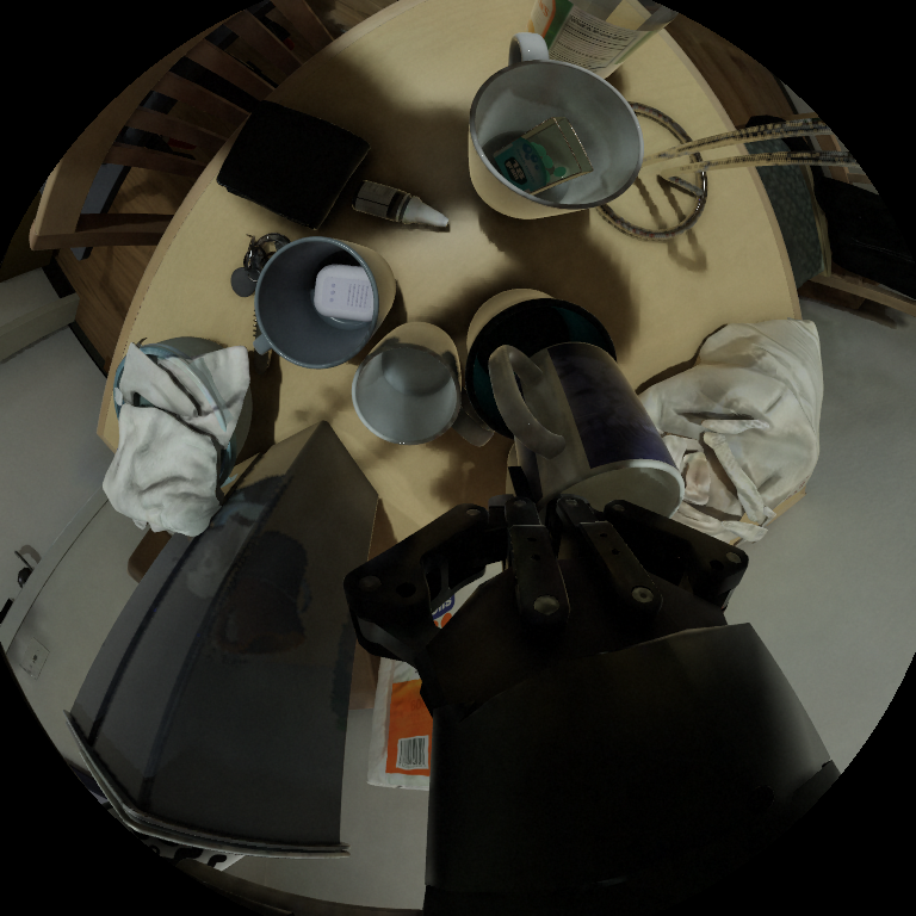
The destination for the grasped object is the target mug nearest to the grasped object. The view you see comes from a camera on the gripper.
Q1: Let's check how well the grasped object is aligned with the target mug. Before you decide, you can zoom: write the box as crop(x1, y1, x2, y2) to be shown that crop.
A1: crop(380, 230, 710, 560)
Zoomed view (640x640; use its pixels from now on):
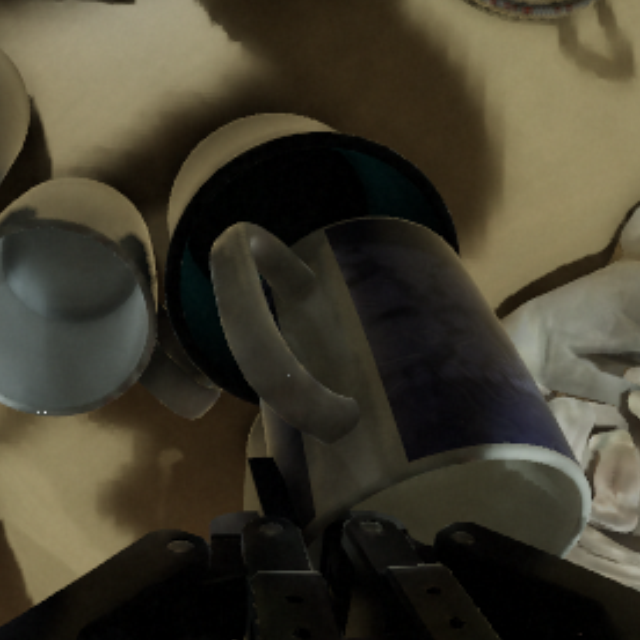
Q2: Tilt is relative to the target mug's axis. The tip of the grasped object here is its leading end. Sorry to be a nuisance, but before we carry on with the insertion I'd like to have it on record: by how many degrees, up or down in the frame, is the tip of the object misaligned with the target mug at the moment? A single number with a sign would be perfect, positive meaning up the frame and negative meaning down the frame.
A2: +13°
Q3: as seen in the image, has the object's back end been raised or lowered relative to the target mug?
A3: it's been lowered.
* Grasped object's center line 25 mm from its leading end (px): (380, 365)
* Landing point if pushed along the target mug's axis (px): (352, 303)
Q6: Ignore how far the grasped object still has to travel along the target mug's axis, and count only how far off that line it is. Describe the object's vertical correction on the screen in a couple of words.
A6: Move it up
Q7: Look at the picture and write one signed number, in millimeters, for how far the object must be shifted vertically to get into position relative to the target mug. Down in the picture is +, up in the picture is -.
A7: -5.6 mm
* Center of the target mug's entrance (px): (320, 286)
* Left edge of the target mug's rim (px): (178, 282)
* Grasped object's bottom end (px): (361, 315)
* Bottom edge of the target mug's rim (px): (304, 406)
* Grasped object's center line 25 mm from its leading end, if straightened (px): (384, 349)
